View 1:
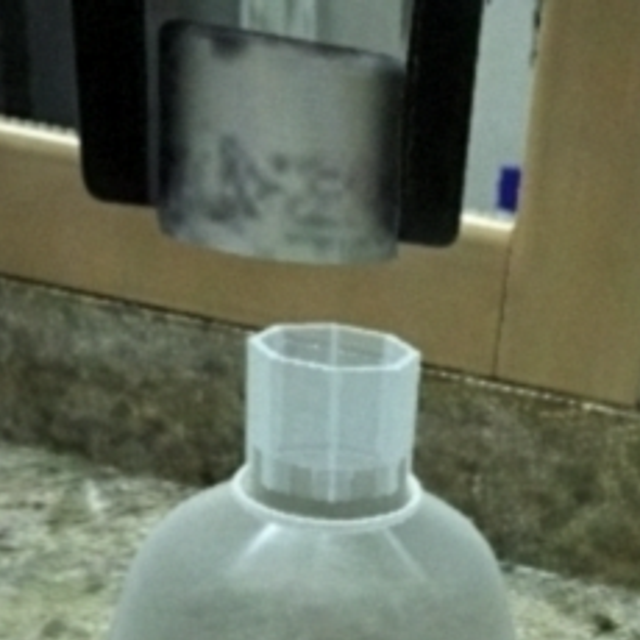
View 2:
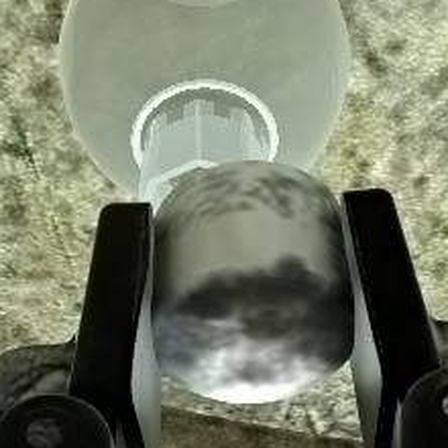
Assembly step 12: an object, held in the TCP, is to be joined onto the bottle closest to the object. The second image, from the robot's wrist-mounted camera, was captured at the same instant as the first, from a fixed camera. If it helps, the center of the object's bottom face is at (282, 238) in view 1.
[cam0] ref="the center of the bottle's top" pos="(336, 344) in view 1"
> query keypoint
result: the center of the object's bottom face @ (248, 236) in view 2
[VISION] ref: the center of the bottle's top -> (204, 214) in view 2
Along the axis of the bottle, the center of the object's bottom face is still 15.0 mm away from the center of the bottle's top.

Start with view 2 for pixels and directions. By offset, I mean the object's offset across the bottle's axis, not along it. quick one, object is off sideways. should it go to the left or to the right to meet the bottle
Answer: to the left

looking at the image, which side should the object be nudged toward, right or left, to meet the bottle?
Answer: left

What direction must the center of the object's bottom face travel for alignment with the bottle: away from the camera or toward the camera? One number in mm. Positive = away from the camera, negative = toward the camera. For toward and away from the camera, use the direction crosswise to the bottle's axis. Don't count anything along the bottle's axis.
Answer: 7.6

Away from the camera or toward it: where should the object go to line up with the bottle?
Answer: Away from it

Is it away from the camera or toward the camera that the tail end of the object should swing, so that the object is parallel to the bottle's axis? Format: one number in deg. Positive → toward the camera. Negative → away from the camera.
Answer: 1.3
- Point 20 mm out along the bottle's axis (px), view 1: (344, 194)
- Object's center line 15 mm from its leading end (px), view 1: (286, 106)
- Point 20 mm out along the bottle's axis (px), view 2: (203, 296)
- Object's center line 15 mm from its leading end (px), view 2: (252, 307)
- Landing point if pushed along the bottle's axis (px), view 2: (245, 177)
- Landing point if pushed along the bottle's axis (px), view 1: (279, 355)
